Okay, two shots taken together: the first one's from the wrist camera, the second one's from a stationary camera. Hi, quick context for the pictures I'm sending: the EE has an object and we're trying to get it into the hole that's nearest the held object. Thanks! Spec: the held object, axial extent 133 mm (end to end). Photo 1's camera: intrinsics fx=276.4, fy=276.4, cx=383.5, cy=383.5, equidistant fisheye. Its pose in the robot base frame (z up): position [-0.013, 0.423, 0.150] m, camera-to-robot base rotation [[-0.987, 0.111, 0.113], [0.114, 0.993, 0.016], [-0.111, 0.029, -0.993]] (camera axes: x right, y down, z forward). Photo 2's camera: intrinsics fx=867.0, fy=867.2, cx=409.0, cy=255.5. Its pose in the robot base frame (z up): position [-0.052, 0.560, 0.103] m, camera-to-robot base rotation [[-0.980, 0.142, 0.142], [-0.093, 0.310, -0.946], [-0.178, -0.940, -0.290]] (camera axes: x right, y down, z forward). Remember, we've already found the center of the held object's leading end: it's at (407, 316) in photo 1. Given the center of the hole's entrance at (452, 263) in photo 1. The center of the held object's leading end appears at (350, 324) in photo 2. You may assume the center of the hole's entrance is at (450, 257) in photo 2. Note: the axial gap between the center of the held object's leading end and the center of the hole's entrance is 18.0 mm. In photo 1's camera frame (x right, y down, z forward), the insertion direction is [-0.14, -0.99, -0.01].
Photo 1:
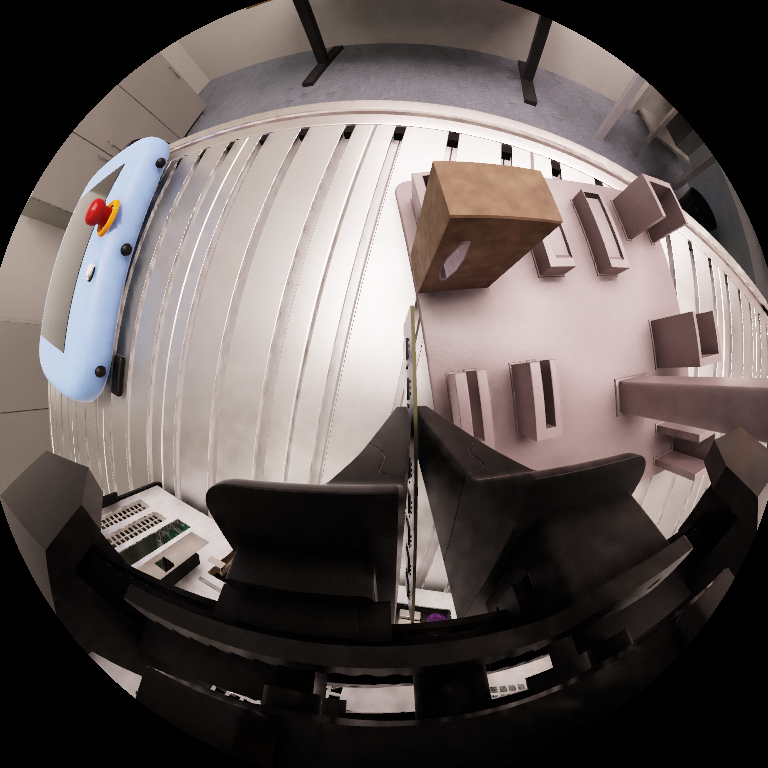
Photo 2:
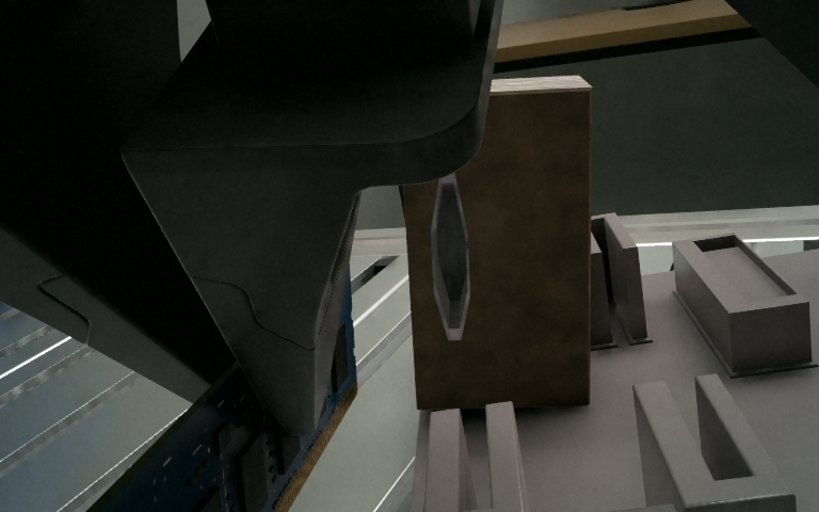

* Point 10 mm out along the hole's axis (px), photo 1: (457, 286)
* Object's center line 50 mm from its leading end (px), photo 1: (411, 443)
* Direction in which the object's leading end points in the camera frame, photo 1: [-0.02, -1.00, 0.03]
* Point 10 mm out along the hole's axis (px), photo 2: (449, 272)
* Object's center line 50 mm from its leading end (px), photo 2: (265, 438)
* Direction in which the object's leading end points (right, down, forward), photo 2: [0.19, -0.26, 0.95]
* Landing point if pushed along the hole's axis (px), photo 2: (360, 294)
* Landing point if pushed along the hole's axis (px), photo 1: (400, 275)
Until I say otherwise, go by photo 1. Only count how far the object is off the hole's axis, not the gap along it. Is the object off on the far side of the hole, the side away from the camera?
Yes
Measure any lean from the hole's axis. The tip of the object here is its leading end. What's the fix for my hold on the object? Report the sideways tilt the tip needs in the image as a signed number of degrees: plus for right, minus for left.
-6°
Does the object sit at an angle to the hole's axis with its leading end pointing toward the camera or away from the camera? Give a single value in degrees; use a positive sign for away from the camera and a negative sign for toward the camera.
4
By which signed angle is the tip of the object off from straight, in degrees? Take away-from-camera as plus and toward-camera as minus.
+4°
